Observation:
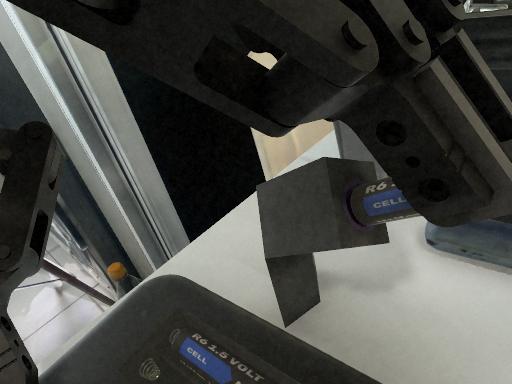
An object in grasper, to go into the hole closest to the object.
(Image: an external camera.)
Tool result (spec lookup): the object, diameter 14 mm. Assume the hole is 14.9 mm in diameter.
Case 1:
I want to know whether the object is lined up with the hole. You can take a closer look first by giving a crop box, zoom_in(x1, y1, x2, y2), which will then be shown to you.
zoom_in(330, 150, 430, 250)
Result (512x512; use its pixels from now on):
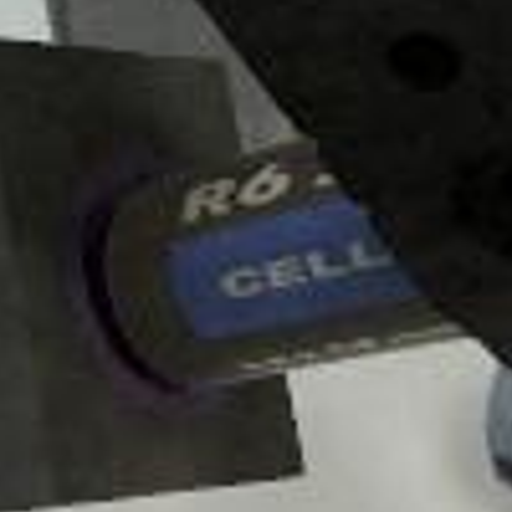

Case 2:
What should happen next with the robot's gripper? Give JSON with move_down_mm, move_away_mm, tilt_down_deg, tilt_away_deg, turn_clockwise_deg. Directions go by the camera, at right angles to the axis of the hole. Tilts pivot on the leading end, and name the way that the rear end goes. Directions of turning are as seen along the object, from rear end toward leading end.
{"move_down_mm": -0.5, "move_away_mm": -0.4, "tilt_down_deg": 0, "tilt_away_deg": 0, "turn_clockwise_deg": 0}

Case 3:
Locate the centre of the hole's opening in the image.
(159, 281)

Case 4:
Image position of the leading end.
(170, 285)

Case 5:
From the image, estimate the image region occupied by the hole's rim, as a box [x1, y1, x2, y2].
[83, 173, 231, 391]

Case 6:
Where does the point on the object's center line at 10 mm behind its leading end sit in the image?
(301, 254)

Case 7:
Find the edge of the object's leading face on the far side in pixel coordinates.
(231, 270)

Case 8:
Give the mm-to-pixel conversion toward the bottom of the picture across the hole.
15.0

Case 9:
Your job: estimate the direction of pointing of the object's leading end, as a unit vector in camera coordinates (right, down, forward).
[-0.56, 0.23, 0.79]

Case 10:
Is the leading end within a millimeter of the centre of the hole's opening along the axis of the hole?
Yes

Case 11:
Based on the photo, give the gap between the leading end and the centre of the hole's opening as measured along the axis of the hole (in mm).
0.5

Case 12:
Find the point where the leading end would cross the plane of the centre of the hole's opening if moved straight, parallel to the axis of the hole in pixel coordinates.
(164, 287)

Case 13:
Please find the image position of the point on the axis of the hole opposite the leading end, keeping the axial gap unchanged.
(165, 279)
